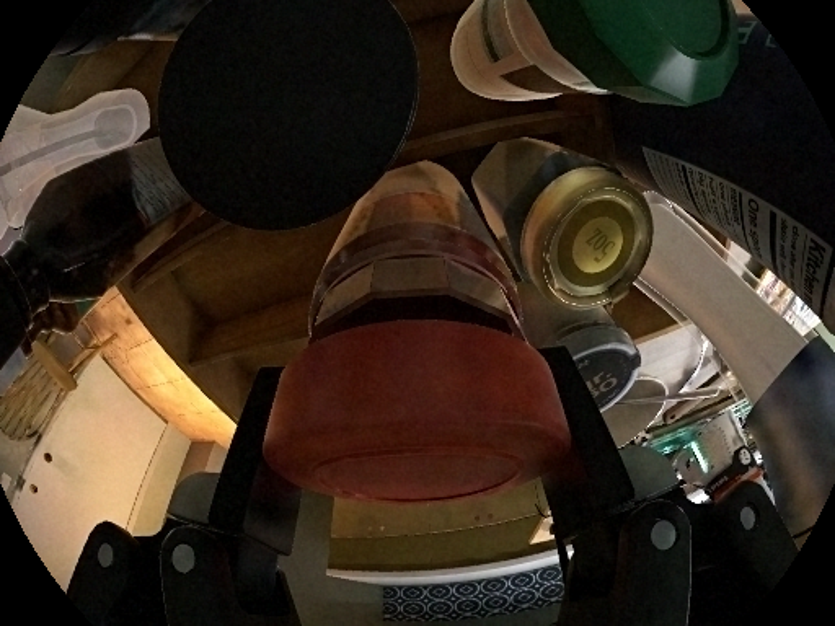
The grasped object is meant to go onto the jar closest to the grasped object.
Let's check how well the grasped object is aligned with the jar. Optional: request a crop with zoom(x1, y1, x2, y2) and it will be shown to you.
zoom(220, 246, 600, 626)
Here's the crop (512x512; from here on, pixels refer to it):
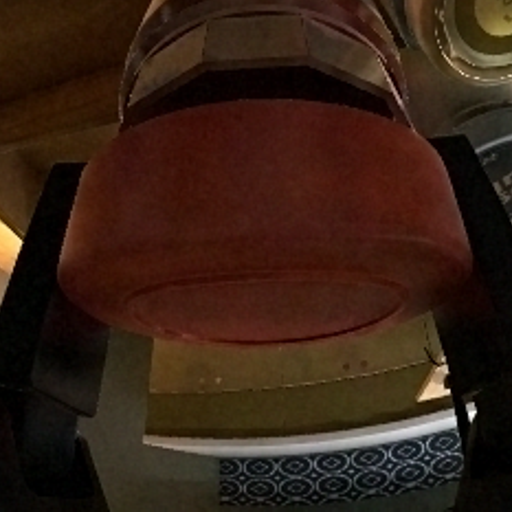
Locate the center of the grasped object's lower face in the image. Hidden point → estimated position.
(264, 223)
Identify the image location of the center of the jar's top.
(266, 188)
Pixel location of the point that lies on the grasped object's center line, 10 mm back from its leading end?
(267, 285)
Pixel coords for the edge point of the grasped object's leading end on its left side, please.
(91, 222)
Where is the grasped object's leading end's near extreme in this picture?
(260, 96)
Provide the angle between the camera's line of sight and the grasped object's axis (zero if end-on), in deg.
64 degrees
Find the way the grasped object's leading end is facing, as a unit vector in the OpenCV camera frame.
[-0.03, -0.71, 0.70]
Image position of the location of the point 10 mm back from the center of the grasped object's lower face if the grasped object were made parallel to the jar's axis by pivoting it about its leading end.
(266, 282)
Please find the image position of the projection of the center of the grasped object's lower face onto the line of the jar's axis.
(267, 215)
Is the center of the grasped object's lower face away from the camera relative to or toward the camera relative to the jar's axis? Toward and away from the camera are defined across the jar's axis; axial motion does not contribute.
Away
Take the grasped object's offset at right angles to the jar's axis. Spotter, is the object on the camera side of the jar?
No
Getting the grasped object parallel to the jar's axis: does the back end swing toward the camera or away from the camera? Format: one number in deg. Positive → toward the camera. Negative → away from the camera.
+8
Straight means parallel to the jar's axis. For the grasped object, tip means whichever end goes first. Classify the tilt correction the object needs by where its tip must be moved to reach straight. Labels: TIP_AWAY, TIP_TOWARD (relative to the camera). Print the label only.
TIP_AWAY
